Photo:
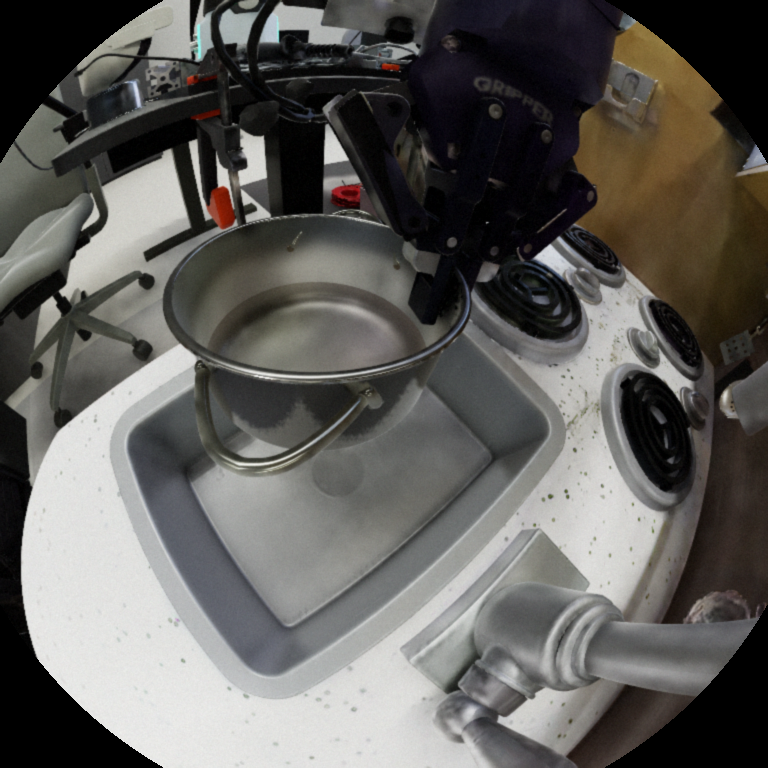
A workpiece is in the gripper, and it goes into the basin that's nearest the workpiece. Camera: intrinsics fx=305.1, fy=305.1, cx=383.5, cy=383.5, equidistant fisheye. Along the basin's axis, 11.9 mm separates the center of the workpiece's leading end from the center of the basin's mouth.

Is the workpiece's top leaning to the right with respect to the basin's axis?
Yes
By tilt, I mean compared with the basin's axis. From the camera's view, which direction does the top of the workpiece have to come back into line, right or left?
Left
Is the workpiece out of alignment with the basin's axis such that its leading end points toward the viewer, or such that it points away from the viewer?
Toward
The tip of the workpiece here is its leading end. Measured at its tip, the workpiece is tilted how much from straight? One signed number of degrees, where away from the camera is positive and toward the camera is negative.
-9°
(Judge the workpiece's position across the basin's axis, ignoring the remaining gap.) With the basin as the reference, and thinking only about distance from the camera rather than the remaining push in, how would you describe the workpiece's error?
Further from the camera than the target
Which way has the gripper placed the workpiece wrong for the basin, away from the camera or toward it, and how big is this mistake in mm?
Away from the camera, 41.2 mm.
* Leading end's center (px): (316, 362)
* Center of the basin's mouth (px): (339, 439)
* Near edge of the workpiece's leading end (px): (322, 446)
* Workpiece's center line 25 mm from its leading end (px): (316, 327)
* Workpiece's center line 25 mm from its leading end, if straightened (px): (313, 333)
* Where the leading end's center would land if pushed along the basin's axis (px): (317, 373)
